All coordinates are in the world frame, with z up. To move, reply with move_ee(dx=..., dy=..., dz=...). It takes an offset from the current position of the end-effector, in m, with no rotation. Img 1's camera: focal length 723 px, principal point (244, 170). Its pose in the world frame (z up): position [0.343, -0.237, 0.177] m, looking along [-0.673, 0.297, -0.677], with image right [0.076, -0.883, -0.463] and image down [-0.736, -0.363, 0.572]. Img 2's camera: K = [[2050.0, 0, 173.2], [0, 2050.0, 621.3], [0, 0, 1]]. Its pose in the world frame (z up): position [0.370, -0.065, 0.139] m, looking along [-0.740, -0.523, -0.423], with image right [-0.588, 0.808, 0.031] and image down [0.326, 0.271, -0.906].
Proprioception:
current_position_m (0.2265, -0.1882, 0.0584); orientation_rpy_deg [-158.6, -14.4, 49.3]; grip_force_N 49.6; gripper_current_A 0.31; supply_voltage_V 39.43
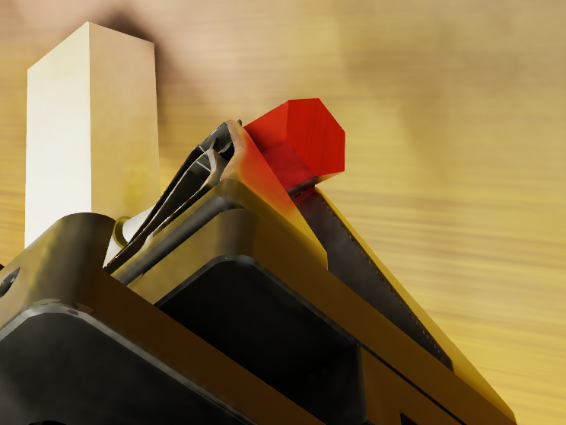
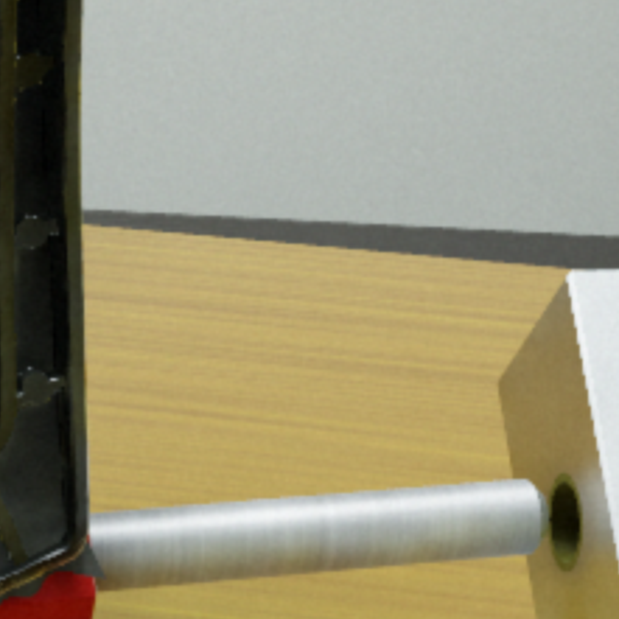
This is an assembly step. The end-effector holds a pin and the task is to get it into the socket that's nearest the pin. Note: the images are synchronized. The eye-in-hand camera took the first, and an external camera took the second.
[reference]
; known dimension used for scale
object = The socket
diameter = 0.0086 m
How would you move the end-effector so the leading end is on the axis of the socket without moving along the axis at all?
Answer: move_ee(dx=0.0002, dy=0.0002, dz=-0.0008)

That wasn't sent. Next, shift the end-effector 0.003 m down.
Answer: move_ee(dx=0.0000, dy=0.0000, dz=-0.0030)
